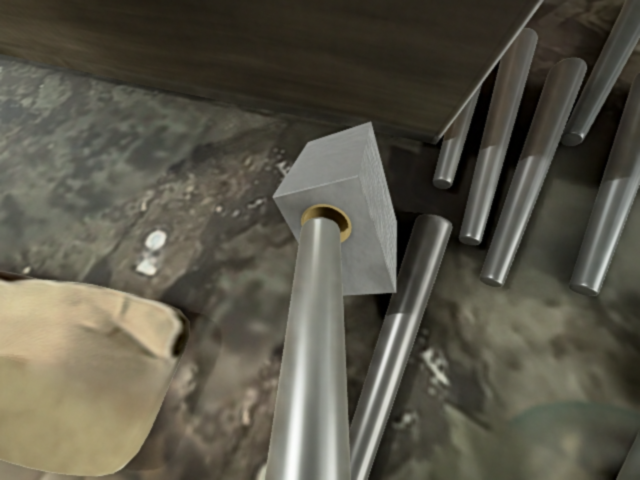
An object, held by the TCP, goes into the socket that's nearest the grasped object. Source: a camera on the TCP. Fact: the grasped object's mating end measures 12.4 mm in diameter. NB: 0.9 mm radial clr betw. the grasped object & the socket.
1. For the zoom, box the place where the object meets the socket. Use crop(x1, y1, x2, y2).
crop(160, 110, 480, 430)
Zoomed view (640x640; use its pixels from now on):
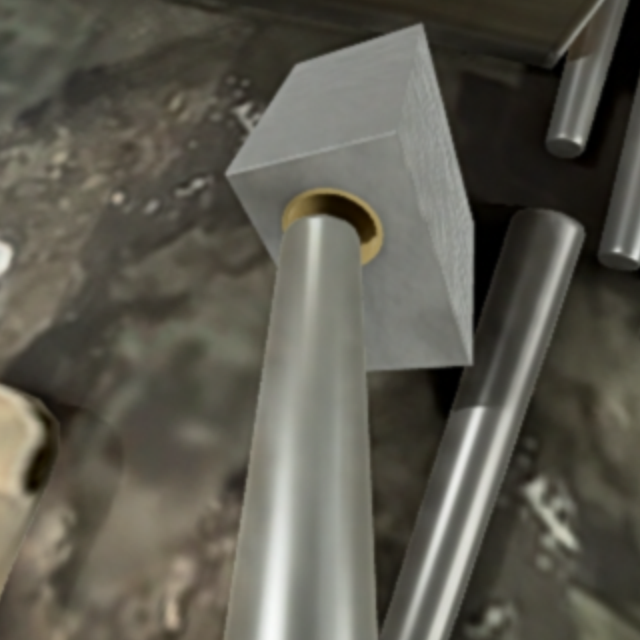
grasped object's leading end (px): (321, 237)
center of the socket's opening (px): (331, 231)
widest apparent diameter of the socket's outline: 92 px
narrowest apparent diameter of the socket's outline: 70 px
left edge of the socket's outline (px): (288, 216)
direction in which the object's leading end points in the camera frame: [0.04, -0.80, 0.60]
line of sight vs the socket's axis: 41°
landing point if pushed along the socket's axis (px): (334, 198)
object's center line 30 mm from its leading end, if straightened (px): (250, 441)

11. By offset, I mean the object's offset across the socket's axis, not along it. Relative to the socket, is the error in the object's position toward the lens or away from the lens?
Toward the lens

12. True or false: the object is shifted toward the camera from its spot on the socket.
True

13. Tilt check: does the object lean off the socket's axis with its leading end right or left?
left

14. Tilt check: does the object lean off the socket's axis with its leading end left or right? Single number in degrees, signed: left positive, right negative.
12

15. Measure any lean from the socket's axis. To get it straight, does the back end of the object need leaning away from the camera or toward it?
Toward the camera

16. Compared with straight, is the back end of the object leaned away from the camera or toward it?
Away from the camera
